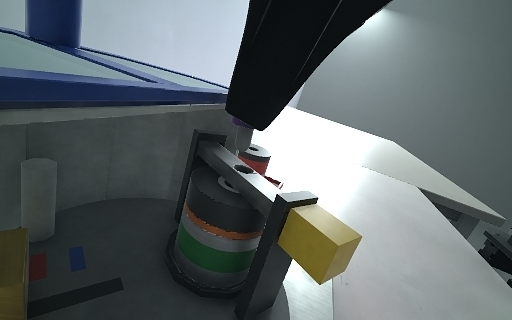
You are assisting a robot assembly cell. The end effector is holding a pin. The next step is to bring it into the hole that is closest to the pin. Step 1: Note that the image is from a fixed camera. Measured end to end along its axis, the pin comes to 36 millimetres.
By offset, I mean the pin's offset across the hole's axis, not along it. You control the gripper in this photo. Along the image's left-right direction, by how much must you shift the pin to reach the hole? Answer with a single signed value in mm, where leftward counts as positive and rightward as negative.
-4.3 mm
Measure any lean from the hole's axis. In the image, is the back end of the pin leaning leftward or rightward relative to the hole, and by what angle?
Leftward, 4°
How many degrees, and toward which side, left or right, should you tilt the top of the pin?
4 degrees, right
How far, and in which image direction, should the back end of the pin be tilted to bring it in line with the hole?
4° to the right
